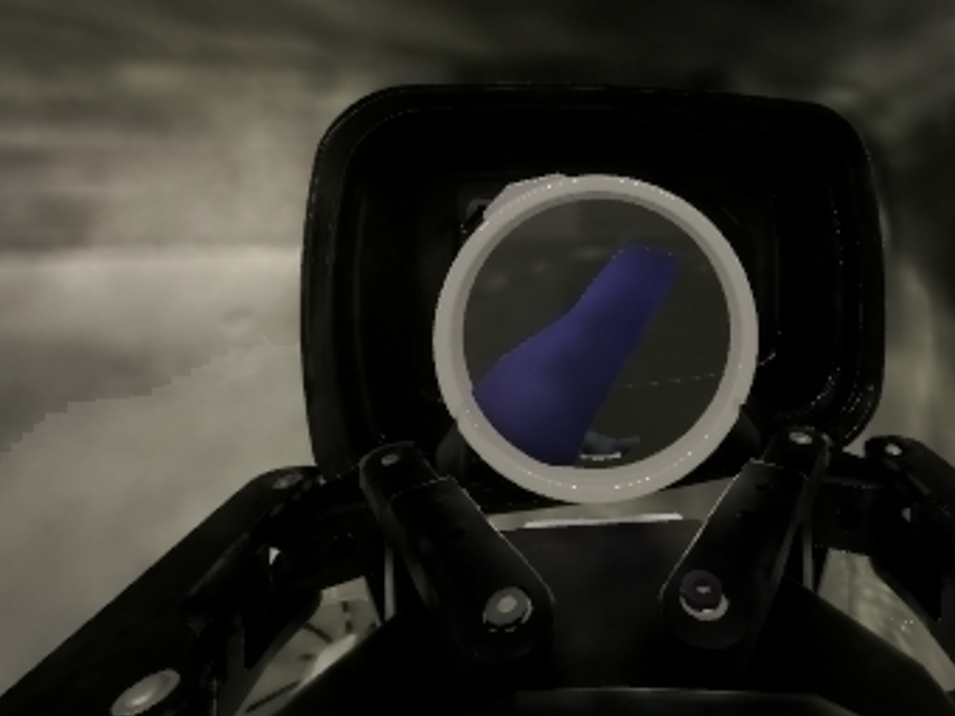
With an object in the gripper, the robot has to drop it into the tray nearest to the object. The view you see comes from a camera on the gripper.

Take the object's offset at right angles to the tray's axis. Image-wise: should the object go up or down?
Up

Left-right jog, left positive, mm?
-24 mm

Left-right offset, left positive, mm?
24 mm

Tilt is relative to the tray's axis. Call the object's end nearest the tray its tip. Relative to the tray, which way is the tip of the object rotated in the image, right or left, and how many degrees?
Right, 11 degrees

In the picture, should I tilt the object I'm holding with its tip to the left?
Yes

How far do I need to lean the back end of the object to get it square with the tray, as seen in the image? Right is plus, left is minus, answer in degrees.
11°
